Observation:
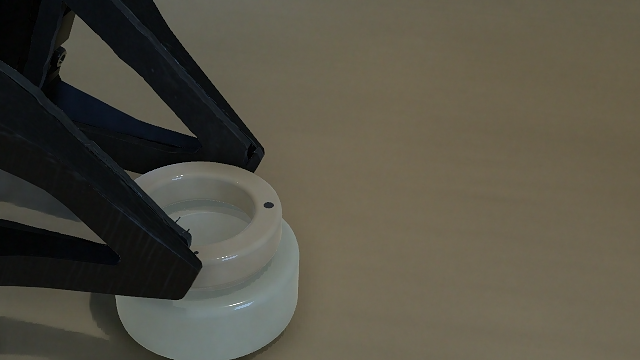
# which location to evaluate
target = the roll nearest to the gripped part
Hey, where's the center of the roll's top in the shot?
(206, 245)
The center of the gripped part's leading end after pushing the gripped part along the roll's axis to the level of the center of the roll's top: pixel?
(198, 244)
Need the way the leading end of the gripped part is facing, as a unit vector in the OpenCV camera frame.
[-0.05, 0.82, 0.57]
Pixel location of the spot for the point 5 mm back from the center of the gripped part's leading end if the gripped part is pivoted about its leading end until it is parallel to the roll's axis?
(197, 218)
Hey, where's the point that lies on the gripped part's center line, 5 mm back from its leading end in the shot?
(197, 218)
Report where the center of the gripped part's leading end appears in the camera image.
(198, 235)
